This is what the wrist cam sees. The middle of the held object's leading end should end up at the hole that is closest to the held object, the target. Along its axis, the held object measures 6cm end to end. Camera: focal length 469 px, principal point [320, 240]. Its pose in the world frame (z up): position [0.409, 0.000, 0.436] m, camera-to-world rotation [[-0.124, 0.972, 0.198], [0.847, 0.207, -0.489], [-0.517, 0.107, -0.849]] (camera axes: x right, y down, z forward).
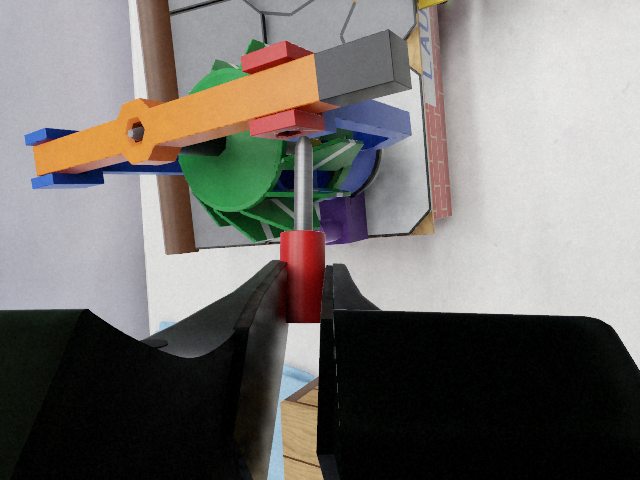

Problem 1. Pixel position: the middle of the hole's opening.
[288, 133]
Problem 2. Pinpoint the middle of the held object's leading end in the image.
[303, 137]
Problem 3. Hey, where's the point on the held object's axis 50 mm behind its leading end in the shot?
[302, 290]
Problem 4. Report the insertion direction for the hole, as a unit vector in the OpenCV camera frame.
[-0.12, -0.99, -0.06]
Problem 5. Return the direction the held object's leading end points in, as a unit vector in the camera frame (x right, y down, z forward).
[0.00, -0.99, 0.14]
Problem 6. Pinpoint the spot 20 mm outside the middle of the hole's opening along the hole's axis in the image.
[295, 193]
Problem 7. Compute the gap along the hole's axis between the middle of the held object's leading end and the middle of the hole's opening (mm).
1.9 mm
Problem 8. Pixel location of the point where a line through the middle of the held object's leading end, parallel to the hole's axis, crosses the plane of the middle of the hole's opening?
[303, 131]
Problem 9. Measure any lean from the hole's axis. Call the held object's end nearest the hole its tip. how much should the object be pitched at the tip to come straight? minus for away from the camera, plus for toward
+11°
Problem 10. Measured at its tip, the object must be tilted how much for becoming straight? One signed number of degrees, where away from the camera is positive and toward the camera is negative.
-11°
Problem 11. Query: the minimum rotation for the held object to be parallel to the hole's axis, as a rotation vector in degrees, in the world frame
[-4, 13, 0]
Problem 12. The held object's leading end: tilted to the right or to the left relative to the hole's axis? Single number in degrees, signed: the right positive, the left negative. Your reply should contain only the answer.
7
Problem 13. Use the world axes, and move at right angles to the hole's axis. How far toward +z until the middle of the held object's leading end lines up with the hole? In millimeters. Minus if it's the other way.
2.1
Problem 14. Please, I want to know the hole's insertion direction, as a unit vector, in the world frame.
[-0.96, -0.28, 0.01]
